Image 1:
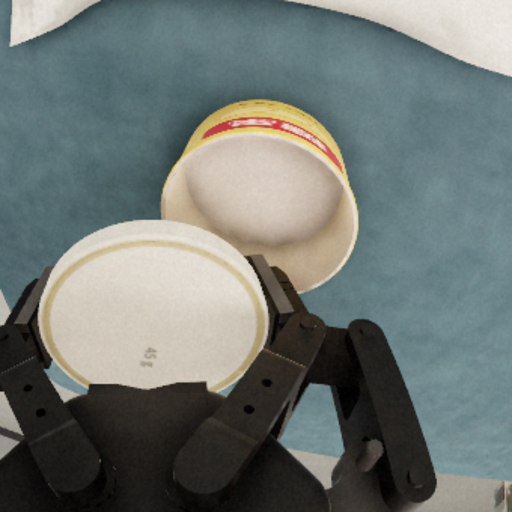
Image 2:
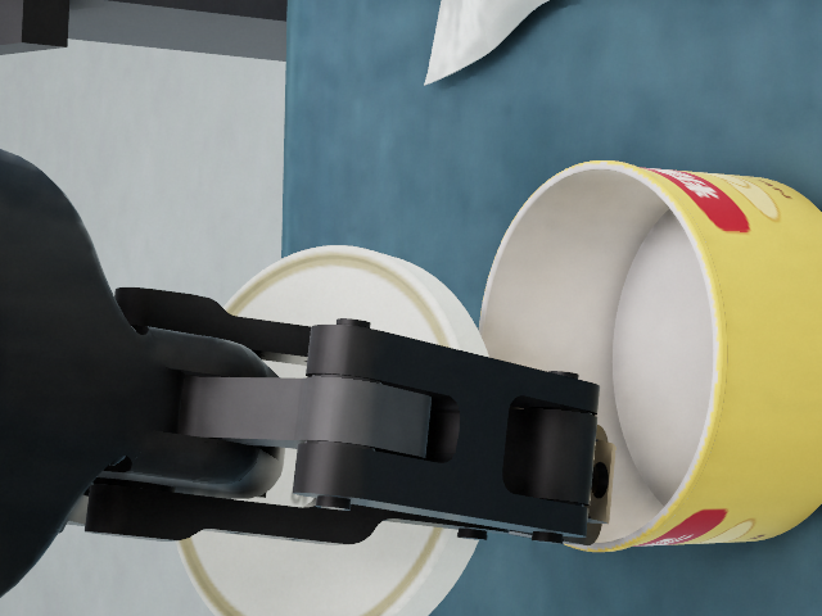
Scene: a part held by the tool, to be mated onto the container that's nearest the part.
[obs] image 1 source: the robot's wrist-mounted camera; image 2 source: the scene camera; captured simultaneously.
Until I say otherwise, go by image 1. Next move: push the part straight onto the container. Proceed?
Not yet. Swing the part's tail end 14° left and 11° to the far side, pivoting on its leading end. Shift the part 25.9 mm right and 23.7 mm to the near side. Then slide it straight on.

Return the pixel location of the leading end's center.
[153, 319]

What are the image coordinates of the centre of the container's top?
[257, 227]

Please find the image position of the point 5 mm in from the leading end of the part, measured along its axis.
[153, 329]

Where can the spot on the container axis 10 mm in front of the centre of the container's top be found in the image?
[255, 244]

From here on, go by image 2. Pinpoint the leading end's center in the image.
[341, 452]

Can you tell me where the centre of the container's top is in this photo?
[588, 355]

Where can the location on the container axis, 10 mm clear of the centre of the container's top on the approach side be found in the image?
[544, 354]

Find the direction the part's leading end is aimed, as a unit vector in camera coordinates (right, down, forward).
[0.64, 0.17, 0.75]

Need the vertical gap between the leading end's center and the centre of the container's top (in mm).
34.5 mm

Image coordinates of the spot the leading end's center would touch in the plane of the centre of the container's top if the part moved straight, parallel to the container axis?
[492, 451]

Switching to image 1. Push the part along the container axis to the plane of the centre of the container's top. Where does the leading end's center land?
[178, 254]
